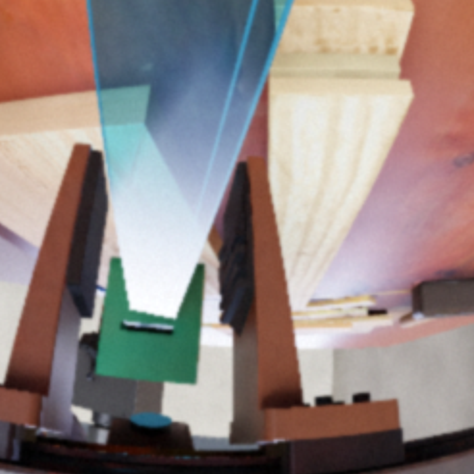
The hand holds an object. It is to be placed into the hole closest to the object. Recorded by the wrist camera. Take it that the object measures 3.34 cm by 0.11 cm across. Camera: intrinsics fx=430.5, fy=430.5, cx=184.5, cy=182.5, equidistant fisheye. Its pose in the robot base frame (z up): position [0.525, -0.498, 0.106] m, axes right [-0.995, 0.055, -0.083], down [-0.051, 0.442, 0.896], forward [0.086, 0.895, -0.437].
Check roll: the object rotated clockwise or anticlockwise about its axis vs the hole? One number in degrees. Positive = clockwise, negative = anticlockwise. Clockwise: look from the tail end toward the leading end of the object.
+5.9
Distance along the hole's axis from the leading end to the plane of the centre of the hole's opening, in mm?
Can't tell exactly from nearly end-on: roughly 0 to 21 mm. A look from the side would settle it.
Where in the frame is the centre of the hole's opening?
(146, 327)
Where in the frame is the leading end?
(152, 313)
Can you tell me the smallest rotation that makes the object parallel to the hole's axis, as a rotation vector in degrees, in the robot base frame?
[-2, 0, 8]
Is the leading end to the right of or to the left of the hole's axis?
Right
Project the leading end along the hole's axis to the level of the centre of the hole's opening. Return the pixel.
(153, 313)
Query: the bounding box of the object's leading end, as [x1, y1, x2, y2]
[130, 308, 175, 317]
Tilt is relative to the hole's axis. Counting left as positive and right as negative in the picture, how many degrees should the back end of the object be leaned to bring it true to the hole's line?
8.1°
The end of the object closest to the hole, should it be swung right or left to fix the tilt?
It should be swung right.
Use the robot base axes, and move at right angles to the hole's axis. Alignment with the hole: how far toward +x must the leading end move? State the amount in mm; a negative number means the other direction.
+3.9
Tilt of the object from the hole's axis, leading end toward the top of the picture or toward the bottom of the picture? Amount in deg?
Down, 1.2 deg
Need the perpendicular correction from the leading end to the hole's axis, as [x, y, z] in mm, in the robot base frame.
[3.9, 0.0, 11.0]
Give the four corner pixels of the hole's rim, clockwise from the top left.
(120, 320), (173, 325), (172, 334), (119, 329)
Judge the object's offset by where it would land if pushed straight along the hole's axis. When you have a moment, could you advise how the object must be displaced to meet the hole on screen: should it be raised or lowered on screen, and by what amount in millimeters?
Lowered, 10.6 mm
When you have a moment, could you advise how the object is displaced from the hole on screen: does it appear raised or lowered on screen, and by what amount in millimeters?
Raised, 10.6 mm
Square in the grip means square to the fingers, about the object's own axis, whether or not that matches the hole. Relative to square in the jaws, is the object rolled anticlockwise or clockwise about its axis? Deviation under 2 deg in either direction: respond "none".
Clockwise
